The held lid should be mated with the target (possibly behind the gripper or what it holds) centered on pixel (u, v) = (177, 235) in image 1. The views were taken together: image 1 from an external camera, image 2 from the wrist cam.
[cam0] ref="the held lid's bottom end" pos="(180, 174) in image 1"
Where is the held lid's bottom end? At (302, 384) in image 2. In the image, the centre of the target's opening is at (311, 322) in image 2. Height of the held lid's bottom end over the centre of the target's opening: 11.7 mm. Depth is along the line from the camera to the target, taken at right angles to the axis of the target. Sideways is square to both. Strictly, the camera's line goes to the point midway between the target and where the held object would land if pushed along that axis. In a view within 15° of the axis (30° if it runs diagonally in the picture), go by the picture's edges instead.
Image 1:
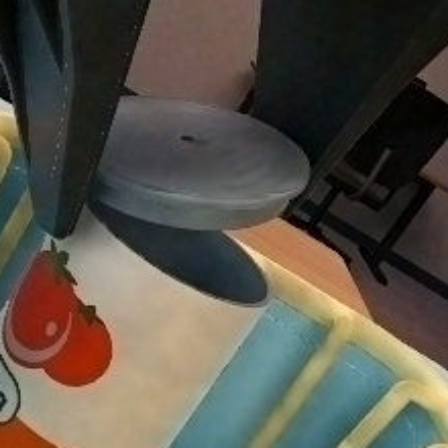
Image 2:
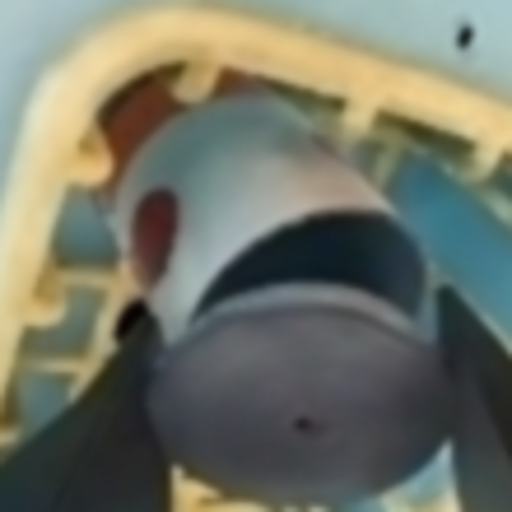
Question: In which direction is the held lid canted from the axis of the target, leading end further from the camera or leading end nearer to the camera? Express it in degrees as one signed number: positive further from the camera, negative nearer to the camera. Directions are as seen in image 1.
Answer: +14
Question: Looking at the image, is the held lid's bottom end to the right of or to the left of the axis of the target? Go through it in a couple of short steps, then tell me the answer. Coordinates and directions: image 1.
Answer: Leading end at (180, 174), target at (177, 235)
Gap along the axis ≈ 11.7 mm
Pushed straight in, it lands at (148, 225)
Its miss has a component of 29.5 px to the left
Scale that way ≈ 5.15 px/mm
Offset = 29.5 / 5.15 = 5.7 mm
Final answer: Left
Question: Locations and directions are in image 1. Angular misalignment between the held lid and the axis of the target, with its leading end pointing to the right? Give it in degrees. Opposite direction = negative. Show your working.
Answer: Leading end at (180, 174)
10 mm back along its center line: (189, 125)
If it were straight, that would be at (208, 130)
The difference has a component of 18.1 px to the left
At about 5.47 px/mm, that's 18.1 / 5.47 = 3.3 mm
Its rear end leans asin(3.3 / 10) = 19° that way, so its leading end points to the right
Final answer: +19
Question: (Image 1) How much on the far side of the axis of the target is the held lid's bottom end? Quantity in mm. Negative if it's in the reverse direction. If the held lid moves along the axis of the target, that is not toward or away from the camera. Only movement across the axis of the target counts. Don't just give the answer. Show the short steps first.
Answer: Image 1: leading end at (180, 174), target at (177, 235)
Image 2: leading end at (302, 384), target at (311, 322)
Let g be the gap along the axis, d the offset away from image 1's camera, and s the offset to the right in image 1
s ≈ -5.7 mm
In image 1 it looks 9.9 mm out along the axis: 0.96 g + 0.29 d + 0.01 s = 9.9
In image 2 it looks -6.6 mm across the axis (right is positive): 0.85 d + 0.52 s = -6.6
Solving: g = 11.7 mm, d = -4.3 mm
Final answer: -4.3
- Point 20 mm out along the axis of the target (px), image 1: (231, 151)
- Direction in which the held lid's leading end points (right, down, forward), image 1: [-0.17, 0.89, 0.43]
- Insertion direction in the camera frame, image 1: [-0.52, 0.82, 0.23]
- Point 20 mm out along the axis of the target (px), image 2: (369, 405)
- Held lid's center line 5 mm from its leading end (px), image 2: (302, 409)
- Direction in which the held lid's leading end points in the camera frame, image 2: [0.09, -0.69, 0.72]
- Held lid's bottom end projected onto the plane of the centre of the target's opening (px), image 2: (271, 337)
